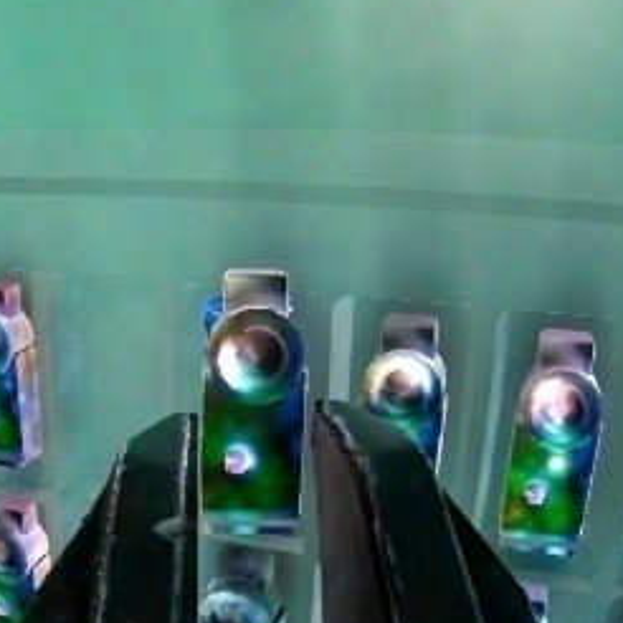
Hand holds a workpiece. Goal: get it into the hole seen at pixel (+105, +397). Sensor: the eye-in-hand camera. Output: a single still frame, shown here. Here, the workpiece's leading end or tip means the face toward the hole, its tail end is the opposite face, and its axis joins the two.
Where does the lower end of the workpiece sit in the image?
[251, 394]

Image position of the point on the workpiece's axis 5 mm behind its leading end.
[253, 403]

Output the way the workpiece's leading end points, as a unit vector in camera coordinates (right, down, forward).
[0.07, -0.12, 0.99]

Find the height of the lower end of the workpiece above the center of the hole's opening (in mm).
16

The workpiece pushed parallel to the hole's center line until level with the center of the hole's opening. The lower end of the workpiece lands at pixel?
[282, 360]

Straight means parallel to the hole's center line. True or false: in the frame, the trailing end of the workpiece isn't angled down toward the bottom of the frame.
True

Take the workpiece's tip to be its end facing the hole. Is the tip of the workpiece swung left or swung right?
It's swung left.

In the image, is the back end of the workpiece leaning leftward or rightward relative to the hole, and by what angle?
Rightward, 20°

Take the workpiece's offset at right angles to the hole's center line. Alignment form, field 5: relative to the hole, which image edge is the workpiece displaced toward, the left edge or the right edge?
Right edge

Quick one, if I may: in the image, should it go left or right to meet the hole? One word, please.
left

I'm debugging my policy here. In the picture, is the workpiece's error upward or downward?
Upward

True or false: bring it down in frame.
True
